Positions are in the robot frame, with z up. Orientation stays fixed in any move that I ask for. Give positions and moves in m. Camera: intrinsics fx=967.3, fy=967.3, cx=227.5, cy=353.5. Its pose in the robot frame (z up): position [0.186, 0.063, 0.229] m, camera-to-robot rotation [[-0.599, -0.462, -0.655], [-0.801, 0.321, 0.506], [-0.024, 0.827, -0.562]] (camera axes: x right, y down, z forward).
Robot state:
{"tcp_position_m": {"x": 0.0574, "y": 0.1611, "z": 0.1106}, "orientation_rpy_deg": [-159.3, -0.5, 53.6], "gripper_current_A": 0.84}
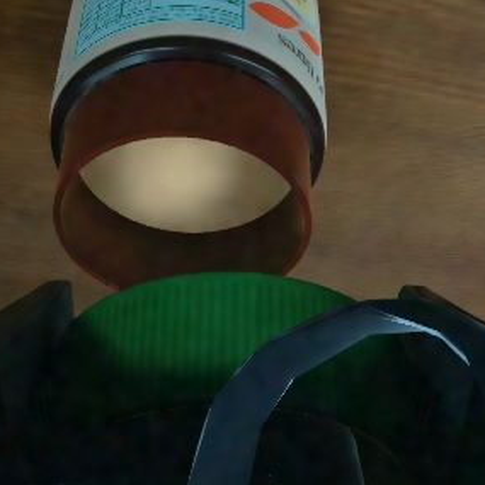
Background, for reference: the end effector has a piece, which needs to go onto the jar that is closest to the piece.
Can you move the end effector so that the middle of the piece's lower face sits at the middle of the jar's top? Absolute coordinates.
{"x": 0.0564, "y": 0.1769, "z": 0.0630}
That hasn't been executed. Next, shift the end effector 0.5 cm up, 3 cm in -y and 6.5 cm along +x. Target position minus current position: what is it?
{"x": 0.0650, "y": -0.0300, "z": 0.0050}
